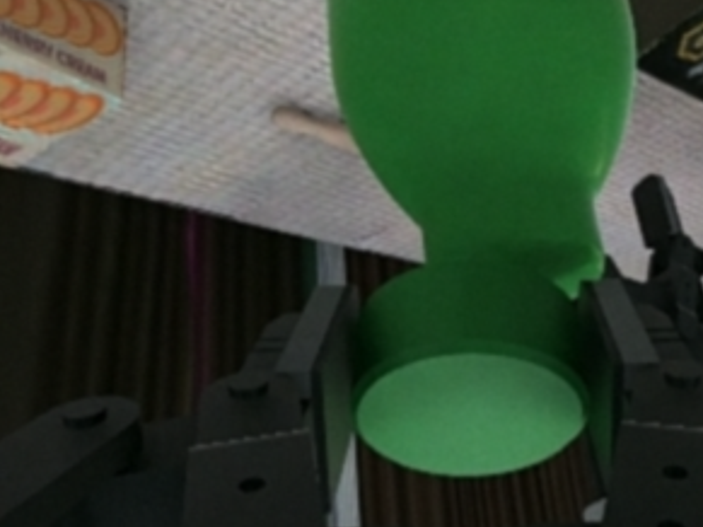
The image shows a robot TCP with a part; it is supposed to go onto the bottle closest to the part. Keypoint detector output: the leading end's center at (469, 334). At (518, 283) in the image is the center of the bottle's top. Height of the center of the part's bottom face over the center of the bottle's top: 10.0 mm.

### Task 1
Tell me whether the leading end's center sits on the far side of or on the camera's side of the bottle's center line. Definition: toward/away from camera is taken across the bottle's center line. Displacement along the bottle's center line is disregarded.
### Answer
camera's side
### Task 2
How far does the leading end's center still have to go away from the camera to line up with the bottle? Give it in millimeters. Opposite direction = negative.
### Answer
3.9
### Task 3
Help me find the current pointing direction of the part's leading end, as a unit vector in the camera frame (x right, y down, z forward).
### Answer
[-0.03, -0.70, 0.72]
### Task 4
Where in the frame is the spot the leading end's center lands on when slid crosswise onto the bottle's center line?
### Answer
(525, 333)
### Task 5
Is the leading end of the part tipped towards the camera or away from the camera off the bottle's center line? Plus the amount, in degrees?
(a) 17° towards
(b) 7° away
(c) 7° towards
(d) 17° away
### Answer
d
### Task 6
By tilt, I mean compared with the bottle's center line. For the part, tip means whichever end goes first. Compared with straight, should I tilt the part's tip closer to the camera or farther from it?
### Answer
Closer to the camera.
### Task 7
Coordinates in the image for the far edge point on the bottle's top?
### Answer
(520, 314)
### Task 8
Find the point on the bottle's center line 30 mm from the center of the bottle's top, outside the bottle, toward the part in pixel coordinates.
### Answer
(542, 443)
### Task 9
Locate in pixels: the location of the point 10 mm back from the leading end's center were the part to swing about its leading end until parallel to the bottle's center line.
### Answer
(476, 388)
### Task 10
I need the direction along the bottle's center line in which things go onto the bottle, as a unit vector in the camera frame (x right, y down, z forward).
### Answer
[-0.13, -0.87, 0.47]
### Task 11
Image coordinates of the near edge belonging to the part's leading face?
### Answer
(459, 260)
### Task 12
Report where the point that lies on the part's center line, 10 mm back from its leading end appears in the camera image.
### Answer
(469, 381)
